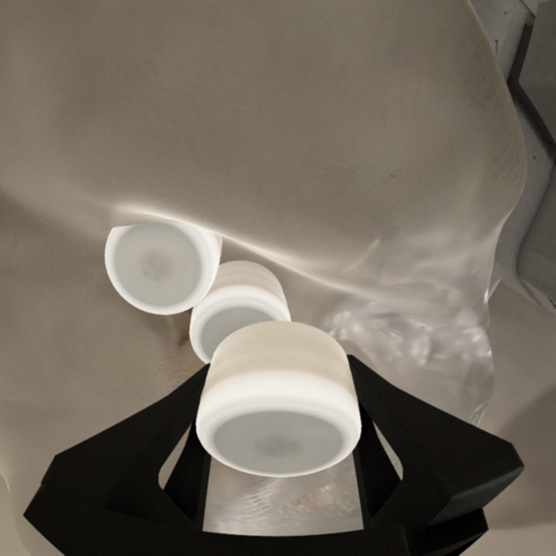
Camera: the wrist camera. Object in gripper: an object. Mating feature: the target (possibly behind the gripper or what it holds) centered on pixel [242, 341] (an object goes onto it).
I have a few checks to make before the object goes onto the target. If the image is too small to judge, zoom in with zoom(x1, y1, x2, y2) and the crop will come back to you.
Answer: zoom(110, 230, 390, 510)
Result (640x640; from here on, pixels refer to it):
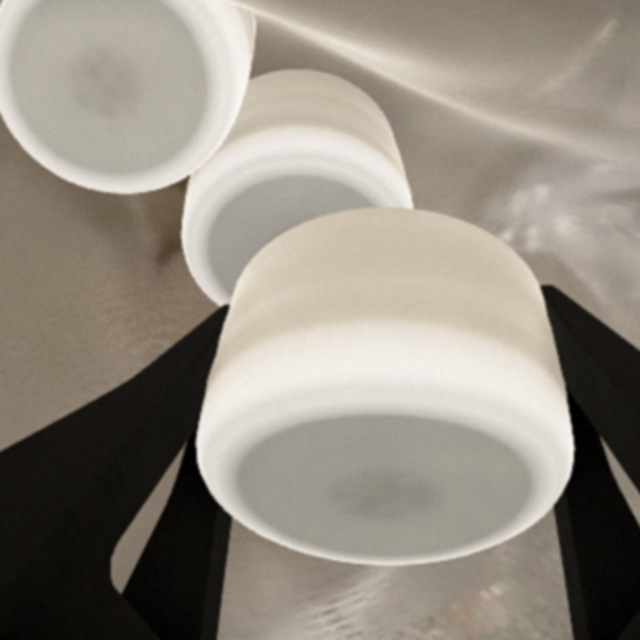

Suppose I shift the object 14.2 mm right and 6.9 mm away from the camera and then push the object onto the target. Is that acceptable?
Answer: No. That move goes the wrong way. Swing the object's tail end 9 deg right, pivoting on its leading end. Shift the object 14.2 mm left and 6.9 mm away from the camera. Then slide it straight on.

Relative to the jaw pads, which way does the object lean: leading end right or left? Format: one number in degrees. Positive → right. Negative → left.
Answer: 1
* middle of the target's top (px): (301, 255)
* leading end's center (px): (387, 336)
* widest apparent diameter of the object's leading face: 314 px
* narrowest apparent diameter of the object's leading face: 220 px
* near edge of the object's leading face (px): (378, 207)
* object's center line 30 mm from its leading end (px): (384, 488)
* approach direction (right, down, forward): [-0.14, -0.43, 0.89]
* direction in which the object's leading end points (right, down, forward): [0.02, -0.44, 0.90]

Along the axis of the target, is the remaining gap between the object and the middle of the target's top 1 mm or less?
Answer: no
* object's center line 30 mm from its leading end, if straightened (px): (419, 485)
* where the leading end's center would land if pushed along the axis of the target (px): (364, 222)
